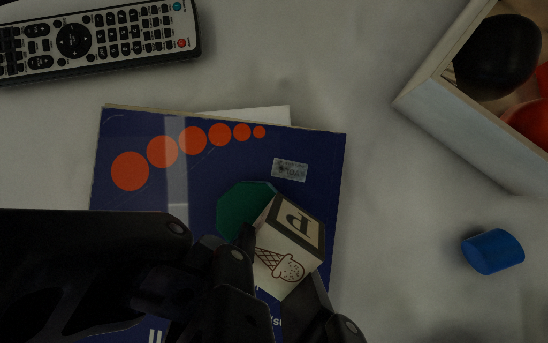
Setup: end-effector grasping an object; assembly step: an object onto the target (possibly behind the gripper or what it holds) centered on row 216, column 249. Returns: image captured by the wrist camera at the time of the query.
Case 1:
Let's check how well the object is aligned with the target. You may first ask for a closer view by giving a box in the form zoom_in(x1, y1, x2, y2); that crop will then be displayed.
zoom_in(200, 90, 440, 330)
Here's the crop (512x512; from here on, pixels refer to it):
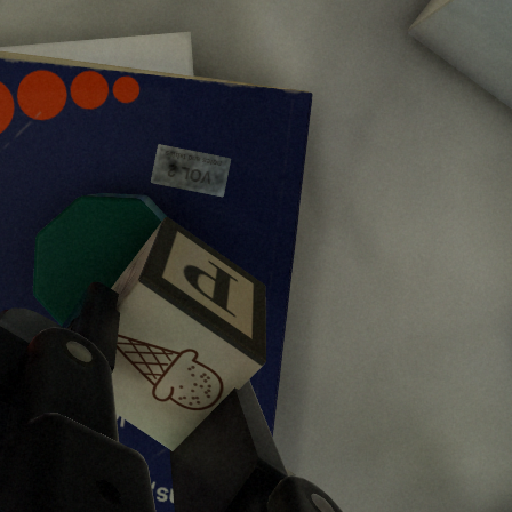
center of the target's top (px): (106, 269)
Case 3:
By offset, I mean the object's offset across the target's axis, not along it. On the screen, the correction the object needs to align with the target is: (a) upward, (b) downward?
(a) upward
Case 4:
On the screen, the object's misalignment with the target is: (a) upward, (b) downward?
(b) downward
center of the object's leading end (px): (179, 294)
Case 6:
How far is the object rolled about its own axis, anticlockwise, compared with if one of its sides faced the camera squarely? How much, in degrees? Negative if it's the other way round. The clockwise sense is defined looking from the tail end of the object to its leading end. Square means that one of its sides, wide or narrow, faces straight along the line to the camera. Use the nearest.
-21.8
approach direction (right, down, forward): [0.04, 0.03, 1.00]
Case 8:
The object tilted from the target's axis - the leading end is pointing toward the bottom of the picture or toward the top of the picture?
up
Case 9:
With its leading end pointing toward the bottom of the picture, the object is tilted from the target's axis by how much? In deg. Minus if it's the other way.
-20.5
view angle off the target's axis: 11.1°
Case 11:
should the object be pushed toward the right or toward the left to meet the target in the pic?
toward the left
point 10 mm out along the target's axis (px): (100, 275)
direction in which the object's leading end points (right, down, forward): [0.18, -0.33, 0.93]
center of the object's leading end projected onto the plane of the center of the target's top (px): (179, 288)
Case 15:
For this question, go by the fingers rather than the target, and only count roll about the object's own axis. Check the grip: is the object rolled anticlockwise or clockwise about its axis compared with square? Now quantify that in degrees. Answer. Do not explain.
0.3° clockwise
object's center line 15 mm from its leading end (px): (170, 330)
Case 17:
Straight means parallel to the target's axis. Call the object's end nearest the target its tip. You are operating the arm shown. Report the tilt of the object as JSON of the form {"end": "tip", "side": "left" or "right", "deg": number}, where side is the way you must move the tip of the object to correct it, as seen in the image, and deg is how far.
{"end": "tip", "side": "left", "deg": 8.0}
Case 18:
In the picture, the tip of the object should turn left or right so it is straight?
left
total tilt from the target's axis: 22.2°
